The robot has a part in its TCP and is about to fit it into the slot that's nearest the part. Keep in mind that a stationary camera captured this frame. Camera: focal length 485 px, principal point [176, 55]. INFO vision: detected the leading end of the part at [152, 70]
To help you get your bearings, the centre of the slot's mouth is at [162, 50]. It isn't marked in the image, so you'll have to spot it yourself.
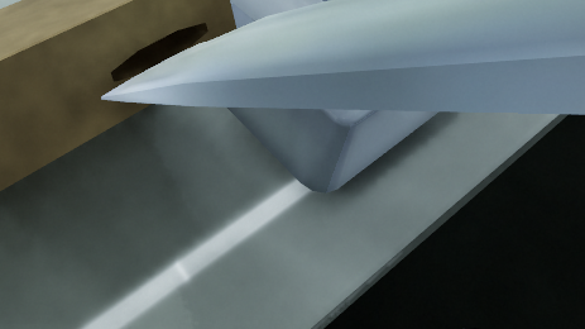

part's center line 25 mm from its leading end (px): [231, 59]
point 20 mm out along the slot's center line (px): [228, 75]
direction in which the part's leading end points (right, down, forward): [-0.45, 0.08, 0.89]
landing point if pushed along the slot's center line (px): [135, 62]

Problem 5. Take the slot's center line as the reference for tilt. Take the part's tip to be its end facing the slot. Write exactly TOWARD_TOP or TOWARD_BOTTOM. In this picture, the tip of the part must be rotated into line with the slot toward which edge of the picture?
TOWARD_TOP

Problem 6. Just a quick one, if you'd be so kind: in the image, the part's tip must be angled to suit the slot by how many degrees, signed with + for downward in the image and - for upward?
-13.1°

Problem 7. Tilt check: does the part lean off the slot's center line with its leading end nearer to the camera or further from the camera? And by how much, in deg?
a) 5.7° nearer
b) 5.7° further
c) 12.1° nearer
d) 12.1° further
d

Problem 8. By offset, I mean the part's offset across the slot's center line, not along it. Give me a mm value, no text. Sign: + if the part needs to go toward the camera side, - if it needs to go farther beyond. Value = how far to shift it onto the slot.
-4

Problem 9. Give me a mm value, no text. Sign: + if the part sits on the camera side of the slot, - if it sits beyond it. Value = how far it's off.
4
